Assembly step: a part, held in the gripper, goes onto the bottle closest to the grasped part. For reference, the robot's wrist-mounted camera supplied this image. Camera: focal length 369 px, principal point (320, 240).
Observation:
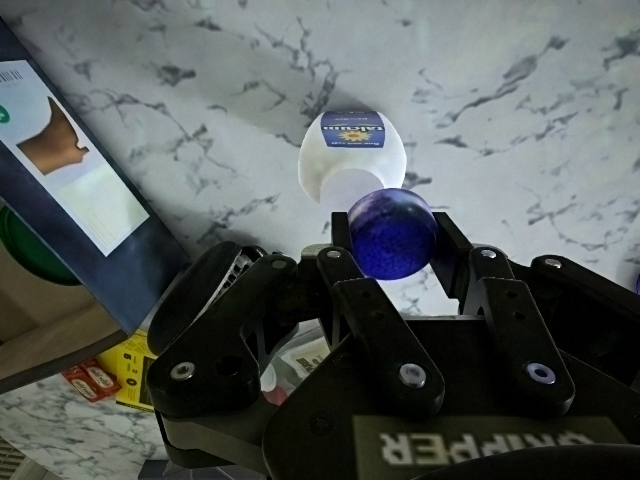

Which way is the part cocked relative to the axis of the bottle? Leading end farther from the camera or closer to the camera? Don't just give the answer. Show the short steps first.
If it were straight, the part would be seen about 28° from end-on
It's seen about 36° from end-on
Its back end leans 36 - 28 = 8° farther from the camera, so its leading end points closer to the camera
Final answer: Closer
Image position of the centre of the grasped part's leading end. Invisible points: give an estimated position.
(387, 226)
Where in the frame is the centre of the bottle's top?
(352, 200)
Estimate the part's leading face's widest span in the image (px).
90 px
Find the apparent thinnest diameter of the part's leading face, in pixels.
71 px
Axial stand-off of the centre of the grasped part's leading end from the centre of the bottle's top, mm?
36.4 mm
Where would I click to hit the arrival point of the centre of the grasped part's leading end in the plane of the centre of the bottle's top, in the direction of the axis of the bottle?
(380, 195)
